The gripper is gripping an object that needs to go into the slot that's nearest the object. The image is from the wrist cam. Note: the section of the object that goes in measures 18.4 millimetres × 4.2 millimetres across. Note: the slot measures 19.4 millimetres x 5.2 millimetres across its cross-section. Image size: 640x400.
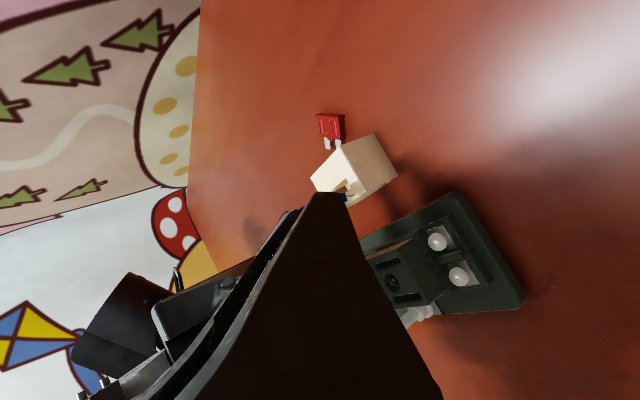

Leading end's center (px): (346, 198)
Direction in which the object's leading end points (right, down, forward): [0.78, -0.21, 0.59]
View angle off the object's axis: 50°
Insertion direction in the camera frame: [0.78, -0.36, 0.51]
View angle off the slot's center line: 55°
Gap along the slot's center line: 2.2 mm
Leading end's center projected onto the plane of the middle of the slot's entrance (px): (349, 196)

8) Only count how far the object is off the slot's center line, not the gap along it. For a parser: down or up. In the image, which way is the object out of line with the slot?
down

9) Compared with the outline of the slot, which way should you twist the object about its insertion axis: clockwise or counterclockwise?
Twist it counterclockwise.

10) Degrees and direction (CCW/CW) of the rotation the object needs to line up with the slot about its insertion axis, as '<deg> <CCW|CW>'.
7 CCW

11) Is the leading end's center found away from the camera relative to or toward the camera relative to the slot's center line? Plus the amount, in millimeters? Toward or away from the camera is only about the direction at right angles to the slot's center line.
Toward, 5.9 mm

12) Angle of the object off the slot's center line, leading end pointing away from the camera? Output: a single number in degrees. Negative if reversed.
6

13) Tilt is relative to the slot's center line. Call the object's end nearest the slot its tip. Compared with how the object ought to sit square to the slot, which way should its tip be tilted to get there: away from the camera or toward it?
Toward it
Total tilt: 10°
